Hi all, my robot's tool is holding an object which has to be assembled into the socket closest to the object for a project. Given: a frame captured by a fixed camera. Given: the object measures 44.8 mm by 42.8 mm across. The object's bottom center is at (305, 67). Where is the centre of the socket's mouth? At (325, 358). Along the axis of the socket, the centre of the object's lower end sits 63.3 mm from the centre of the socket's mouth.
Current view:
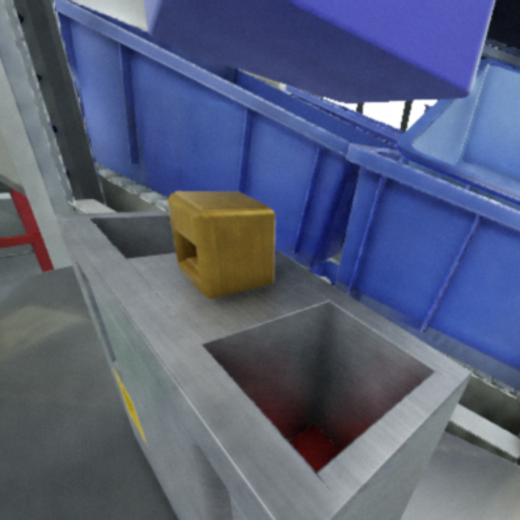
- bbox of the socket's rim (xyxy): [202, 300, 435, 472]
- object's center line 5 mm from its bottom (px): (307, 30)
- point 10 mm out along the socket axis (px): (329, 329)
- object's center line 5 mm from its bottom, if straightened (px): (307, 29)
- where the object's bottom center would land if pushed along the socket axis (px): (290, 346)
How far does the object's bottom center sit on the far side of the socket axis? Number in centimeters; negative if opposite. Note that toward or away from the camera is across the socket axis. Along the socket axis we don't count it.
0.4
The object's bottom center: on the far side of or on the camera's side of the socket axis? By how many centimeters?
far side, 0.4 cm
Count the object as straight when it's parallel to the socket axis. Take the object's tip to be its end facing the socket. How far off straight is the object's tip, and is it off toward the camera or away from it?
5°, toward the camera
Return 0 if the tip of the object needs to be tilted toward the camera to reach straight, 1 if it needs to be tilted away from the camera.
1
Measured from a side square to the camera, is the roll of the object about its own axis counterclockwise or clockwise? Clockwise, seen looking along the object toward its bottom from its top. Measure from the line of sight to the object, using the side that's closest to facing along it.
counterclockwise
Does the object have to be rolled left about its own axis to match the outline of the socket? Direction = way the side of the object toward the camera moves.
no
